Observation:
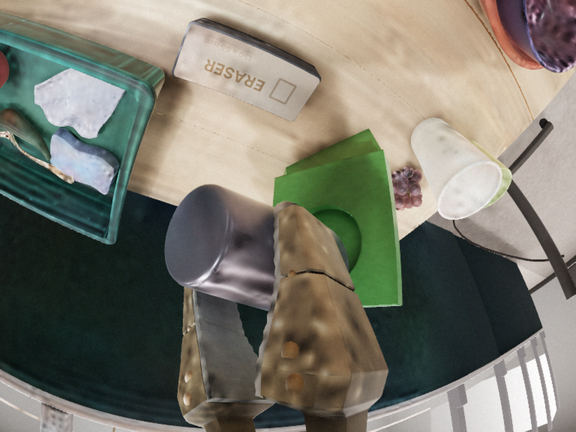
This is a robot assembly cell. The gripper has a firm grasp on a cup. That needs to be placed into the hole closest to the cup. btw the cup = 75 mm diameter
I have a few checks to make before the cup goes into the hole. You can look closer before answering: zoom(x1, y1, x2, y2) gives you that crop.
zoom(100, 130, 400, 430)
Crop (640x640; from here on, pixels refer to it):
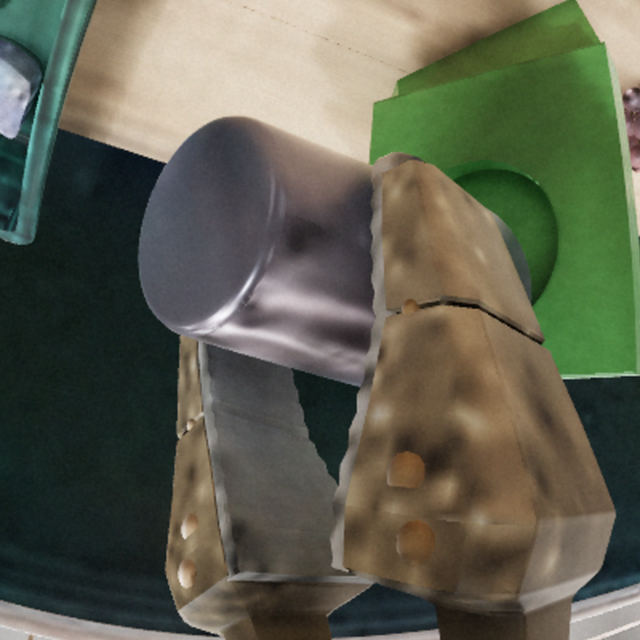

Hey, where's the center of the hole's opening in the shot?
(469, 246)

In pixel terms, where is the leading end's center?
(432, 298)

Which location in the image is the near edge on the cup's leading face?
(522, 340)

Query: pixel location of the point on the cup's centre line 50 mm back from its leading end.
(346, 271)

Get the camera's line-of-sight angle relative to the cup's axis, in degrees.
30 degrees

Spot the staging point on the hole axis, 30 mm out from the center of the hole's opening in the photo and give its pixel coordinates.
(434, 227)

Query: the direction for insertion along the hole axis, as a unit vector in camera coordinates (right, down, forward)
[0.53, 0.33, 0.78]

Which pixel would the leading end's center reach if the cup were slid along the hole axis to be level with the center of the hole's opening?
(466, 309)

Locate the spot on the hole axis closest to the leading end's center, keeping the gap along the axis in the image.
(437, 228)

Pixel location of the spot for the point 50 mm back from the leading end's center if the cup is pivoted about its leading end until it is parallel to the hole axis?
(345, 270)

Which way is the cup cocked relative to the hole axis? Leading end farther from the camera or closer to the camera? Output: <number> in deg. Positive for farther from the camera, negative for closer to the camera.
+1

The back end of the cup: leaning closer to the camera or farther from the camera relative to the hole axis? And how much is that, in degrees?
closer, 1 degree

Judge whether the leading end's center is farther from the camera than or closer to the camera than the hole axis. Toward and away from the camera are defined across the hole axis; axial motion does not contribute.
closer

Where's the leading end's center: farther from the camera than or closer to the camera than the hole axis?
closer
